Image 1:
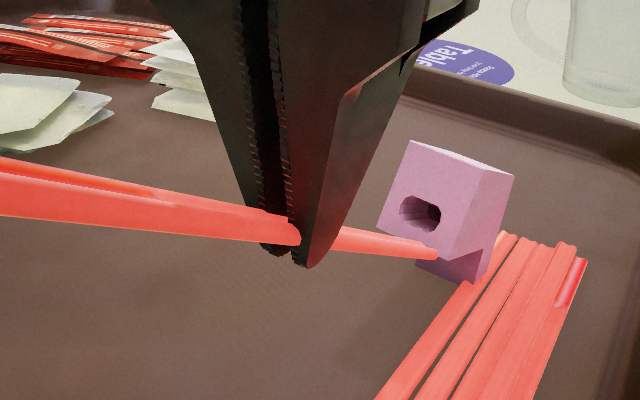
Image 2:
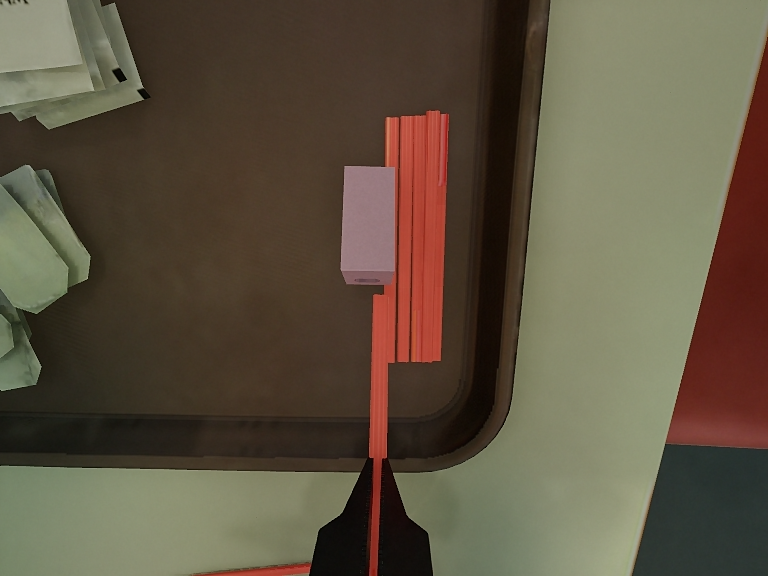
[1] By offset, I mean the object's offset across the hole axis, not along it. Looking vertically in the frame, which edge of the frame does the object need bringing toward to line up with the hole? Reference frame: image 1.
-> The top edge
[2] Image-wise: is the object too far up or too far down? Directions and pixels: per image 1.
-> Too far down
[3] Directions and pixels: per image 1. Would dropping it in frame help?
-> No
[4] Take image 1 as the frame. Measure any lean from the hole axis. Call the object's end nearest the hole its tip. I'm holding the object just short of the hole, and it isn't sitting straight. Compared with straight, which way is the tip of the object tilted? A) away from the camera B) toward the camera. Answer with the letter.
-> A
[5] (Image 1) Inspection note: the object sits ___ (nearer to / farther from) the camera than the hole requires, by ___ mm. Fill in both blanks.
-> Nearer to, 1.4 mm
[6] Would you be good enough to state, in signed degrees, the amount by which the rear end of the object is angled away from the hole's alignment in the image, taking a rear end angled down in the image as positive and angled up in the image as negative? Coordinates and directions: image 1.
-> -6°
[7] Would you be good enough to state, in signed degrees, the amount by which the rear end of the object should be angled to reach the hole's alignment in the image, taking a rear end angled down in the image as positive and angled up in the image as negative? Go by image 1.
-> +6°
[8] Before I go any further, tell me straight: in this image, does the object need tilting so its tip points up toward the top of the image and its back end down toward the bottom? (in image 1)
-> Yes
